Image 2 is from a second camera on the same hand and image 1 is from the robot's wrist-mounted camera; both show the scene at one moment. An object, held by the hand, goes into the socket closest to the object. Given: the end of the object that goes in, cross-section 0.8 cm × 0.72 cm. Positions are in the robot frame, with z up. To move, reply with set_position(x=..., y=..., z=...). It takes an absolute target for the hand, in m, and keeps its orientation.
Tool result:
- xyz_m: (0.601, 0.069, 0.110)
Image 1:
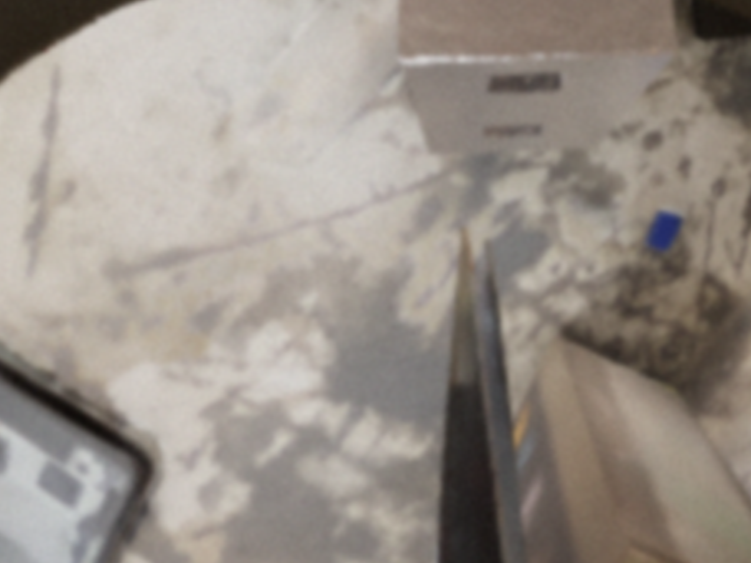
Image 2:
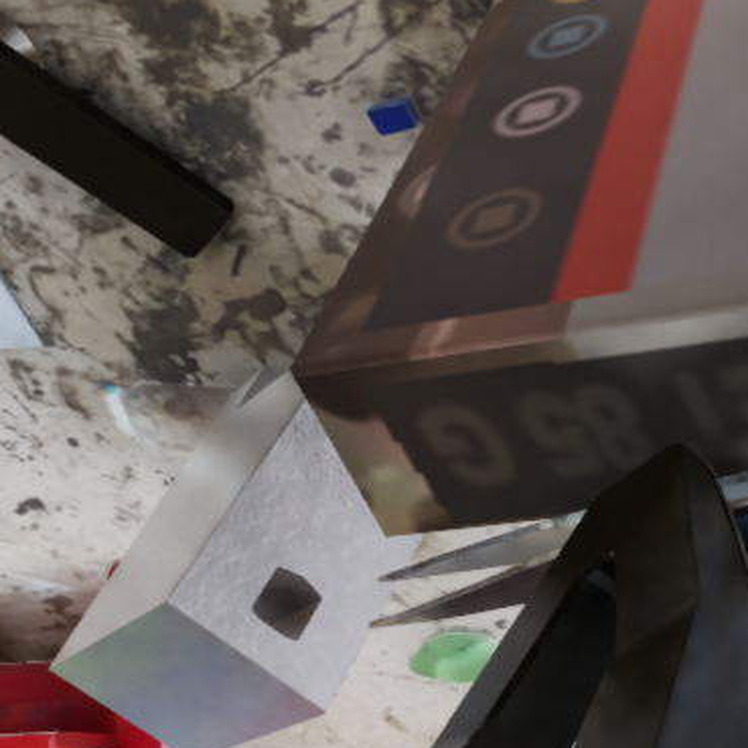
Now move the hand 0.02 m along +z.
set_position(x=0.601, y=0.069, z=0.130)
